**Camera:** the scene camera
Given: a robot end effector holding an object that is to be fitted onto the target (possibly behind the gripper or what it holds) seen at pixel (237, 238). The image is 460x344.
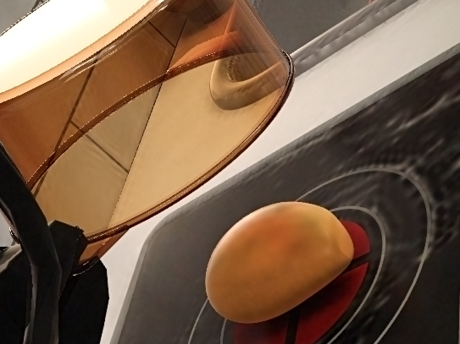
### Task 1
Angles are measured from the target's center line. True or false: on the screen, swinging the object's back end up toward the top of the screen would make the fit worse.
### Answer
True
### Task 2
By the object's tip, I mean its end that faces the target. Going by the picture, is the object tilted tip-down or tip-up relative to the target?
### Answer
tip-down
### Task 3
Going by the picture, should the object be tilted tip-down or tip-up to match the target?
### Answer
tip-up
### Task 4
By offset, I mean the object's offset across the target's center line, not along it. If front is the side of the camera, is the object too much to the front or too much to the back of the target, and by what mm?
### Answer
Too much to the front, 1 mm.
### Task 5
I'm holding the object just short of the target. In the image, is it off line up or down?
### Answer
up
